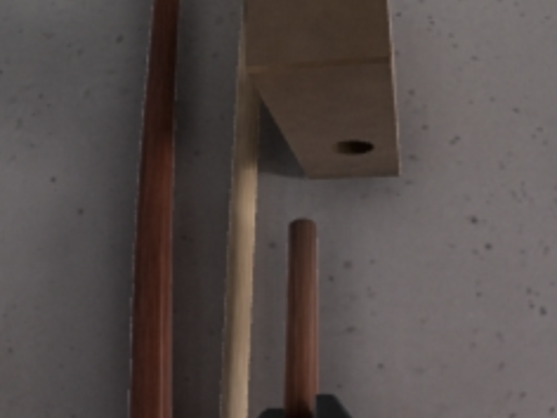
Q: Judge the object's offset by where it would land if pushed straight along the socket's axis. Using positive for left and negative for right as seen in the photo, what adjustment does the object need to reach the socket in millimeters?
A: -8 mm

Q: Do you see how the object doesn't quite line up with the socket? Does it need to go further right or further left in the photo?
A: It needs to go further right.
